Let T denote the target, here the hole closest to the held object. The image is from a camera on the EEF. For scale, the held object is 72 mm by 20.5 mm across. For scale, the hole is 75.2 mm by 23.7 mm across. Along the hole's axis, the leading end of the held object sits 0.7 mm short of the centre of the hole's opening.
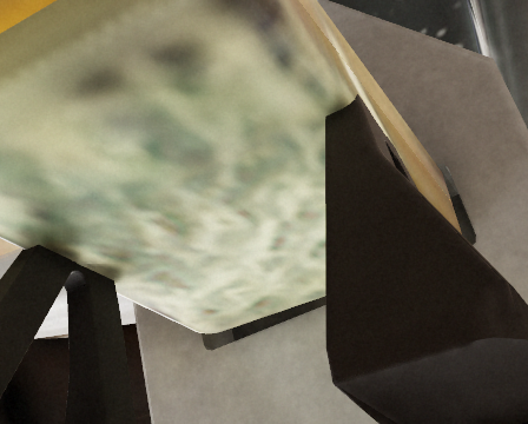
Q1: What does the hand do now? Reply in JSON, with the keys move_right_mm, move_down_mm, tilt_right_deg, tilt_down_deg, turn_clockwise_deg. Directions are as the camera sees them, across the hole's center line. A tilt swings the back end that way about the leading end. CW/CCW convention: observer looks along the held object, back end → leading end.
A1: {"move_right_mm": -0.3, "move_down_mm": -0.6, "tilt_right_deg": 1, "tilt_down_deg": 1, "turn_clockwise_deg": -4}
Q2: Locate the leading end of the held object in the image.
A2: (321, 261)
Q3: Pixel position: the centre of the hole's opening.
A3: (320, 260)
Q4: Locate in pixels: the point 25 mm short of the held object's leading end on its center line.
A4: (276, 226)
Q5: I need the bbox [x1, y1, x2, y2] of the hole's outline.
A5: [189, 160, 479, 353]
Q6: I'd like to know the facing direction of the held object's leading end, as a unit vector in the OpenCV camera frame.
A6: [0.52, 0.37, 0.77]
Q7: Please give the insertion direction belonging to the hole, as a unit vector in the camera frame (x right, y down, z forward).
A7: [0.50, 0.36, 0.78]
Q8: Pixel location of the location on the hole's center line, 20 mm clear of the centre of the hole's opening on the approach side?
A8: (287, 233)
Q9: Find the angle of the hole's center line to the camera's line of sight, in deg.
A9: 30
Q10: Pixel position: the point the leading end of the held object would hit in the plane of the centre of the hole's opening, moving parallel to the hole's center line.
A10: (322, 262)
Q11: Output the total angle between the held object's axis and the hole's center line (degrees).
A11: 1
